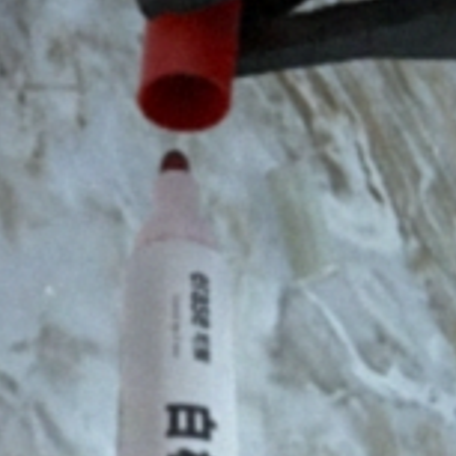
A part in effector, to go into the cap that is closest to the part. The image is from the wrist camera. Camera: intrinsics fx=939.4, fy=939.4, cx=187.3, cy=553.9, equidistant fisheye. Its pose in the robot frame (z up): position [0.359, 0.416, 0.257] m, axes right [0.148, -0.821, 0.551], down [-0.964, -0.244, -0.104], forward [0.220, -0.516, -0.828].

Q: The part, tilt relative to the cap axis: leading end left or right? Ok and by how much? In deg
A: left, 4°

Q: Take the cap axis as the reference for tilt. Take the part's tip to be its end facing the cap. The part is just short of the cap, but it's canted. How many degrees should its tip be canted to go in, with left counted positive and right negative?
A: -4°

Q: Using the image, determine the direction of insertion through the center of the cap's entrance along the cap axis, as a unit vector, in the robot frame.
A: [0.99, 0.03, -0.11]

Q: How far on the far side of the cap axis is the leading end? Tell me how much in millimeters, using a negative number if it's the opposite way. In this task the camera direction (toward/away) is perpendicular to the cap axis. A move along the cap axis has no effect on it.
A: 3

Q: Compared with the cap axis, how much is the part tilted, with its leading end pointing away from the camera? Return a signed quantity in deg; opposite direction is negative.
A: 7

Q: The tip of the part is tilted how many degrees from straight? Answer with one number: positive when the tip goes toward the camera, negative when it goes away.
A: -7°

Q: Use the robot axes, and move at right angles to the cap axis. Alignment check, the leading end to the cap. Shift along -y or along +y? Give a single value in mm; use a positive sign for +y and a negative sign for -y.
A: 1

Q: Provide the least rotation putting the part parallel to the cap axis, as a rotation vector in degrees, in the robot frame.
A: [0, -7, 0]

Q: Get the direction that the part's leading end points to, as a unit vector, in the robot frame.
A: [0.97, 0.03, -0.24]

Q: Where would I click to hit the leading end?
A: (174, 152)

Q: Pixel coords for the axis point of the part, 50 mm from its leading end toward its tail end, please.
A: (176, 411)

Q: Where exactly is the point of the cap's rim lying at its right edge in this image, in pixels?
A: (224, 106)

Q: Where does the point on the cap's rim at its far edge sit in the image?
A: (181, 129)

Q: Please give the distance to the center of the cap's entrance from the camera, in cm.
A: 16.0 cm

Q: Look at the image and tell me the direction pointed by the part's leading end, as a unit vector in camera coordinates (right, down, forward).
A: [-0.01, -0.92, 0.39]

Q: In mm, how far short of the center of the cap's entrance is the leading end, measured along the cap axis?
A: 9 mm

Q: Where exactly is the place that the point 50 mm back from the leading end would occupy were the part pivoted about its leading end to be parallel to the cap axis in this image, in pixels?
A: (150, 430)

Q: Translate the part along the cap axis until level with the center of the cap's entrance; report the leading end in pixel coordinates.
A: (178, 112)
